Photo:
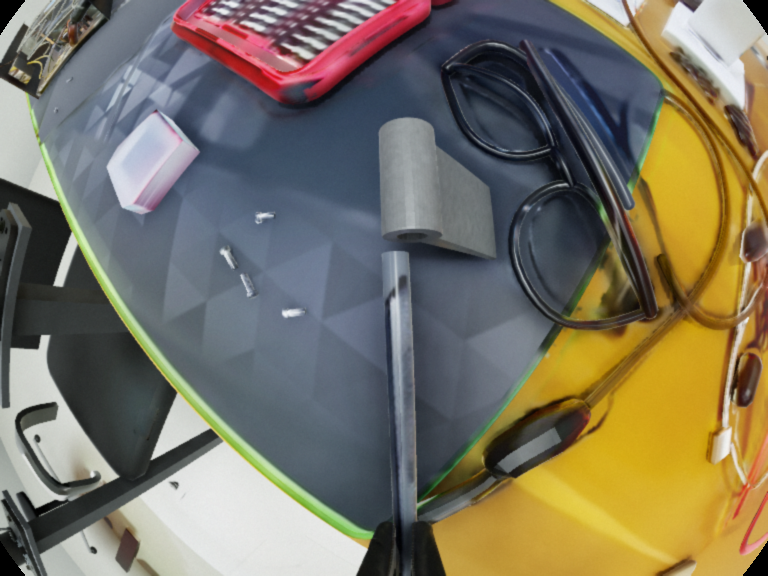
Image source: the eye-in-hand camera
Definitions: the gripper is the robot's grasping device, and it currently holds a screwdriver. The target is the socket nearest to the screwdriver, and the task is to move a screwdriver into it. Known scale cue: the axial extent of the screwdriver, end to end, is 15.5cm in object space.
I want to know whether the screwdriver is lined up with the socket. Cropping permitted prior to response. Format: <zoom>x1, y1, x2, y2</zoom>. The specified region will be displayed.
<zoom>340, 210, 470, 340</zoom>
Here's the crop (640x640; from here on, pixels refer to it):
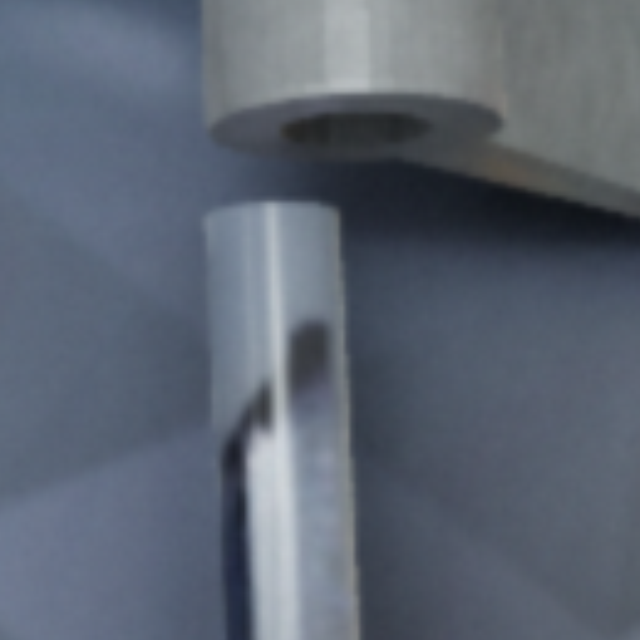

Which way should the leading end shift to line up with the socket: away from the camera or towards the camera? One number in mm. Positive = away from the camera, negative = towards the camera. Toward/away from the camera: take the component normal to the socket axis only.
-3.8

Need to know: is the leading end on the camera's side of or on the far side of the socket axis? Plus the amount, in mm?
3.8 mm to the far side
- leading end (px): [271, 214]
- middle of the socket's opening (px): [356, 130]
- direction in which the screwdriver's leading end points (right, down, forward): [-0.04, -1.00, 0.08]
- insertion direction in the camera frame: [-0.03, -1.00, 0.07]
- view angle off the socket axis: 77°
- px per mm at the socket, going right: 19.3
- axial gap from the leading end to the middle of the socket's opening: 3.6 mm
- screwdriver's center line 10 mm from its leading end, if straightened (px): [277, 400]
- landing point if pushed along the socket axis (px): [269, 149]
